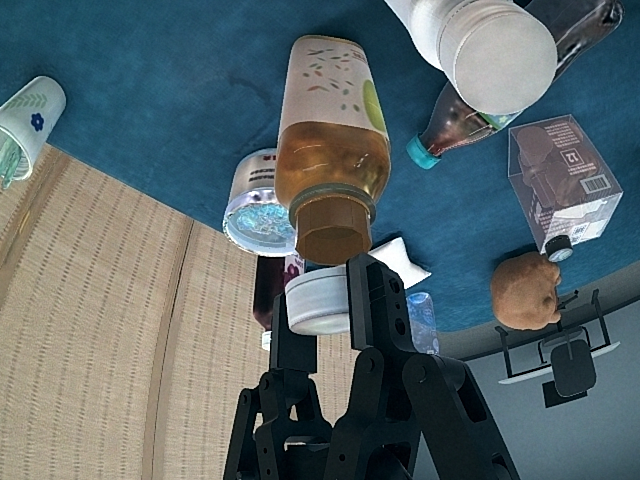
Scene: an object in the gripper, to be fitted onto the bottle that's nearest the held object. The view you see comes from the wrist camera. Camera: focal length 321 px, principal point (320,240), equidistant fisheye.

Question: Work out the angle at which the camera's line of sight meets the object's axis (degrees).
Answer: 70°
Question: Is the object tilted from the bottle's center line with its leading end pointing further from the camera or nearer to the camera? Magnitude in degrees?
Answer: Nearer, 5°
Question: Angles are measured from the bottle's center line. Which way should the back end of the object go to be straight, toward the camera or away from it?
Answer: Toward the camera, by 5°.
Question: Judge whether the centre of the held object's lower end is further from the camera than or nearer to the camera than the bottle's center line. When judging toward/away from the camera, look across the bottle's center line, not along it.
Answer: Further
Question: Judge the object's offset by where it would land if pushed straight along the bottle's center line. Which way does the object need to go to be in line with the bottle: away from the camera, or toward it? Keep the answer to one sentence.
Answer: It needs to go toward the camera.
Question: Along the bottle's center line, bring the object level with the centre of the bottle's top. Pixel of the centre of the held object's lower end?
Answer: (329,255)
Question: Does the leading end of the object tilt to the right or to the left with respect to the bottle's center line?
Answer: Left
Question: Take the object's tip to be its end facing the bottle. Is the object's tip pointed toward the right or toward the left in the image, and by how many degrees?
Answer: Toward the left, 6°
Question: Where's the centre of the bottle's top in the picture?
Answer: (333,247)
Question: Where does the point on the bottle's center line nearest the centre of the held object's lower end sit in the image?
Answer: (334,277)
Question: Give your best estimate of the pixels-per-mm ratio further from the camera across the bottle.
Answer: 1.2
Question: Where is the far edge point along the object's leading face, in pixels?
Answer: (331,298)
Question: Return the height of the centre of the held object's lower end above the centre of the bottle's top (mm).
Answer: 15.3 mm
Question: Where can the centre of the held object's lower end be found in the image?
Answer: (330,285)
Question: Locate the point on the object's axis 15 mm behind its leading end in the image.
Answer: (335,317)
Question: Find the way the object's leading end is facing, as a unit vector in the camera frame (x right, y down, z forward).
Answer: [-0.11, -0.88, 0.47]
